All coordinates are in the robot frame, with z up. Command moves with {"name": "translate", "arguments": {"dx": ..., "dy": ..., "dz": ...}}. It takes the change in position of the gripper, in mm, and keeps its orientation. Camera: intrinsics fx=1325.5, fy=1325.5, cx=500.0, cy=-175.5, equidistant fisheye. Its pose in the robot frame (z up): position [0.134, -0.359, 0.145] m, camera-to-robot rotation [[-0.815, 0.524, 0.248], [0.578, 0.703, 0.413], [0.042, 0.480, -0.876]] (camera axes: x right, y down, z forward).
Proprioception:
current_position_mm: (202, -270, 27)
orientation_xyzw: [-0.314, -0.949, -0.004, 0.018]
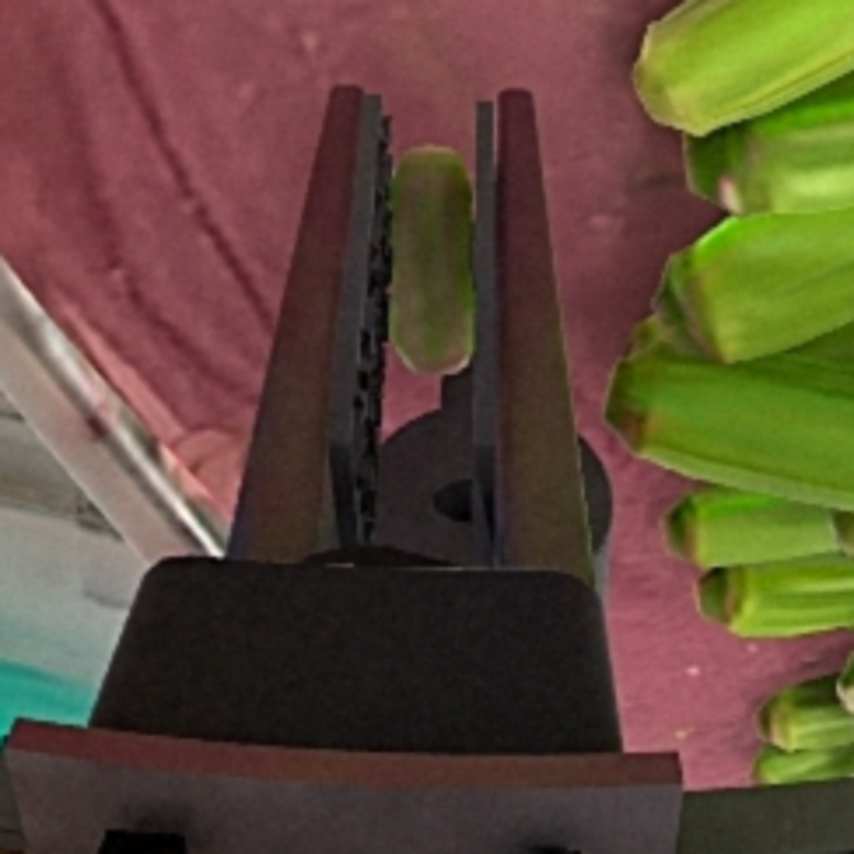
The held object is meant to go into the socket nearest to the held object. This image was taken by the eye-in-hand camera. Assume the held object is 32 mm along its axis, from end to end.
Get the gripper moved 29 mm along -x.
{"name": "translate", "arguments": {"dx": -29, "dy": 0, "dz": 0}}
